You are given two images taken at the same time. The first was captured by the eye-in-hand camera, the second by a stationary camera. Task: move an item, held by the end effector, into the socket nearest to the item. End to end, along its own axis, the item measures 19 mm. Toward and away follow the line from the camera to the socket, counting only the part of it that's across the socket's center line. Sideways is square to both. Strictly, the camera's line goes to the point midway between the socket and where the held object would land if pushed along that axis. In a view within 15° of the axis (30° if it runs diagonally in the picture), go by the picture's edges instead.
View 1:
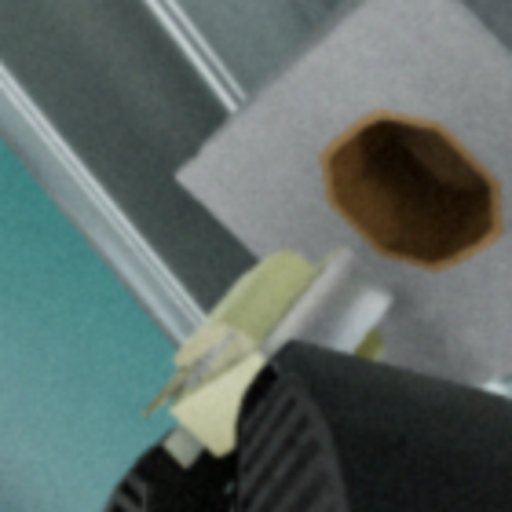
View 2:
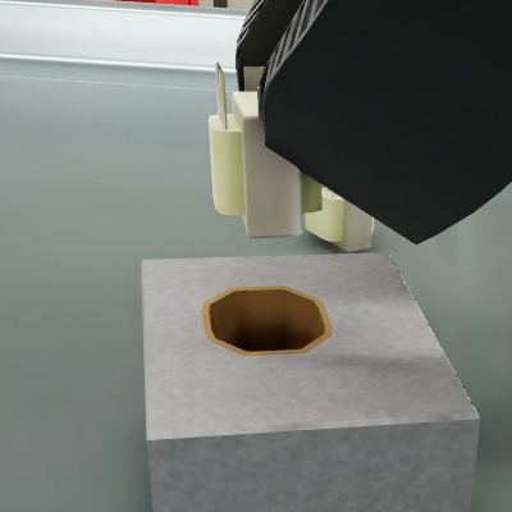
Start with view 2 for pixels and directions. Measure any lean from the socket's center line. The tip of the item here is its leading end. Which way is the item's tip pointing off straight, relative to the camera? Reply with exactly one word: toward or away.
toward

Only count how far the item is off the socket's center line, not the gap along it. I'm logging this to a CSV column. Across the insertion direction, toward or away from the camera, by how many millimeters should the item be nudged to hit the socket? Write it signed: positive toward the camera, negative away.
-1.5
